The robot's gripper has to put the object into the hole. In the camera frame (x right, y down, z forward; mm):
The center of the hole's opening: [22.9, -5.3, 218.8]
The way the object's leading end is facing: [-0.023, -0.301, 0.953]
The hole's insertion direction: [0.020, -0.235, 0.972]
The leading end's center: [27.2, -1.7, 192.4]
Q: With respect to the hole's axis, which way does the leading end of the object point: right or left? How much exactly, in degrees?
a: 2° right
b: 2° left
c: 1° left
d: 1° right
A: b
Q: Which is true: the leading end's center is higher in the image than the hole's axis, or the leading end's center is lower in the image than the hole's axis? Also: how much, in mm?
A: Higher, 2.7 mm
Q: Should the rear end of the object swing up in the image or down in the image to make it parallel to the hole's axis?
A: Up
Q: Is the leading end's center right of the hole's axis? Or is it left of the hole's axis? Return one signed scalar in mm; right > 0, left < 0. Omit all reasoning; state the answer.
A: 4.8
